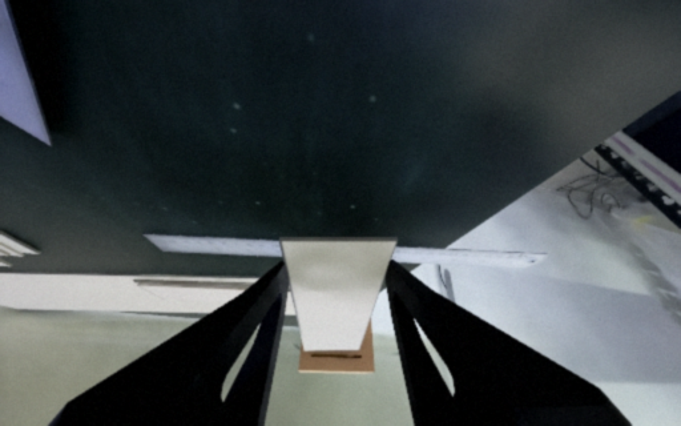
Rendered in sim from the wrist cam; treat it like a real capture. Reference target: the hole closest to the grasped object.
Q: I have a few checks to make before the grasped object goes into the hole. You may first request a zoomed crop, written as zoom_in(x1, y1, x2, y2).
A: zoom_in(270, 230, 460, 420)
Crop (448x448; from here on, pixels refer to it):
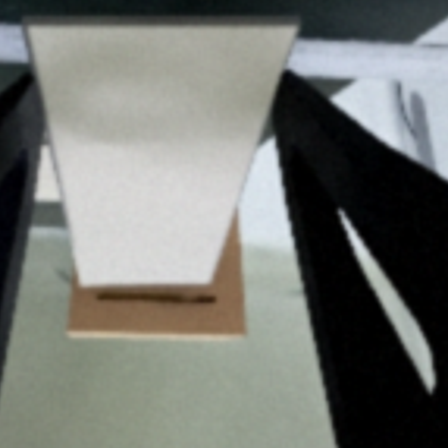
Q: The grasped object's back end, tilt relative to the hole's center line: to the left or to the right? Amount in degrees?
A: Left, 4°
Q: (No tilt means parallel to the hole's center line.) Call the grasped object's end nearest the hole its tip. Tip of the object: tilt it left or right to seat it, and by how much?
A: Left by 4°
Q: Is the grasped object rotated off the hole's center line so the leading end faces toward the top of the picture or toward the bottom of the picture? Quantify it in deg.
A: Down, 9°
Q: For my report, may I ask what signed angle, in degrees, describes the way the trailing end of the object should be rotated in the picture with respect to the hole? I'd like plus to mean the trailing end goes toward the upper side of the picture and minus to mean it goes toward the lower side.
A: -9°
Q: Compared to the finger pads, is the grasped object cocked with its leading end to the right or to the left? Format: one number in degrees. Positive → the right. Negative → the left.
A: -2
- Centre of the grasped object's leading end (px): [145, 282]
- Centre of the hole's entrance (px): [157, 297]
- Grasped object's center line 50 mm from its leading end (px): [148, 237]
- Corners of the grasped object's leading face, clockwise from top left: [81, 280], [209, 278], [210, 284], [80, 286]
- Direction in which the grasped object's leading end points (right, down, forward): [-0.05, 0.72, 0.69]
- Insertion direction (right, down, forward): [-0.11, 0.60, 0.79]
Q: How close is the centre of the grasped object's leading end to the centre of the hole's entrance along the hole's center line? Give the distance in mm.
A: Unclear from nearly end-on: about 27 to 55 mm. A side view would settle it.
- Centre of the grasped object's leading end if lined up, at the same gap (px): [164, 290]
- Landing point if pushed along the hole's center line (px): [140, 290]
